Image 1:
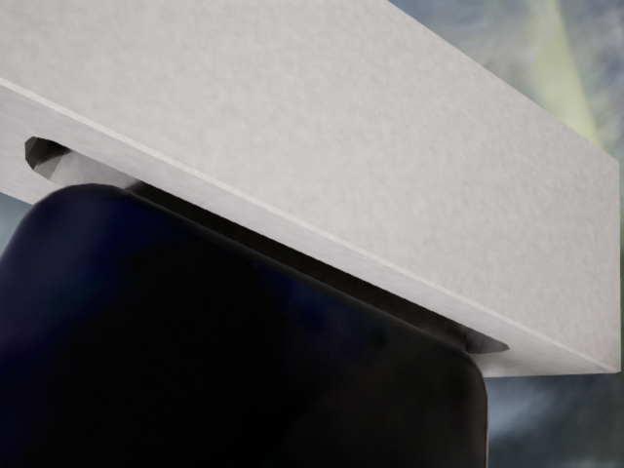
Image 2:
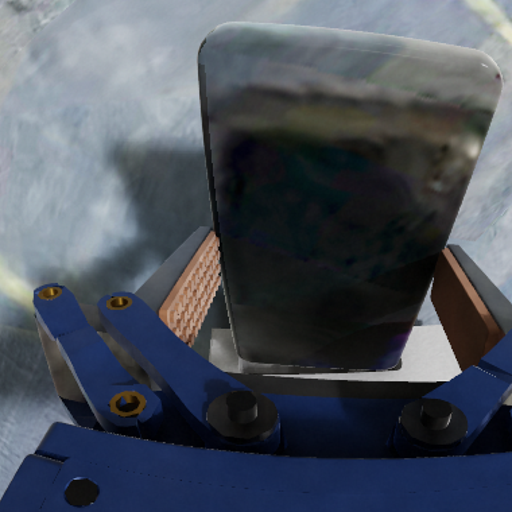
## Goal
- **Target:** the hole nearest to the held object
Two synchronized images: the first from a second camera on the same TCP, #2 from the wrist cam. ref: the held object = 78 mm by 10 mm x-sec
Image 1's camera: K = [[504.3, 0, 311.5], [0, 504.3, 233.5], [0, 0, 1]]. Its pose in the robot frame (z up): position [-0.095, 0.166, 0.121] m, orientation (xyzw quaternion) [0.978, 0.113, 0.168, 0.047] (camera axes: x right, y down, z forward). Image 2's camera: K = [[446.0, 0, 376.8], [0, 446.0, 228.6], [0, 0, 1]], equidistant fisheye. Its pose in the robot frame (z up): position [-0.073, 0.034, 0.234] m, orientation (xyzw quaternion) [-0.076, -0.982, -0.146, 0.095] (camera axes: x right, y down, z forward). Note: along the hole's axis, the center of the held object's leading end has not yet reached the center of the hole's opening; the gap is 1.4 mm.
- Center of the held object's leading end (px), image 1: [309, 283]
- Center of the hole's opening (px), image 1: [299, 270]
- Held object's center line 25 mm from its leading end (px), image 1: [272, 455]
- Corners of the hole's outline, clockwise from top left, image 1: [24, 127], [520, 350], [464, 355], [25, 170]
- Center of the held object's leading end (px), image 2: [317, 361]
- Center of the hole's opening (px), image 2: [321, 362]
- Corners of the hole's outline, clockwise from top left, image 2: [238, 351], [398, 348], [403, 370], [238, 374]
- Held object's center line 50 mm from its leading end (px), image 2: [323, 302]
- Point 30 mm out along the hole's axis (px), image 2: [325, 326]
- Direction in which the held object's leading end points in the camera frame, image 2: [-0.15, 0.70, 0.70]
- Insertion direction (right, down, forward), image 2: [-0.16, 0.76, 0.63]
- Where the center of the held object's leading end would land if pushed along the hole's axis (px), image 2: [317, 362]
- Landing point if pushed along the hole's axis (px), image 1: [311, 274]

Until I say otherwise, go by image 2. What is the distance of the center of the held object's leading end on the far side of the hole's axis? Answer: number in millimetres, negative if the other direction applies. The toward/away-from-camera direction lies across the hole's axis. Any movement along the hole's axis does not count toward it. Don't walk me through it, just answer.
-0.5

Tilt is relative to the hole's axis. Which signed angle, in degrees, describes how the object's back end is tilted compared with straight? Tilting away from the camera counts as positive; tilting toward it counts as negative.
-5°

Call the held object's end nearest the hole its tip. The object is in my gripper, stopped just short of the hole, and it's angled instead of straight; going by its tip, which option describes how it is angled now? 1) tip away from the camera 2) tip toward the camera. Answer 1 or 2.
1

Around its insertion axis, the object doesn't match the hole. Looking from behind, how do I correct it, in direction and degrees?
Counter-clockwise by 6°

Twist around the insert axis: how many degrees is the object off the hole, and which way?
6°, clockwise

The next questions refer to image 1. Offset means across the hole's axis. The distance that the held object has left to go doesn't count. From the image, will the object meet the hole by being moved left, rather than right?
Yes
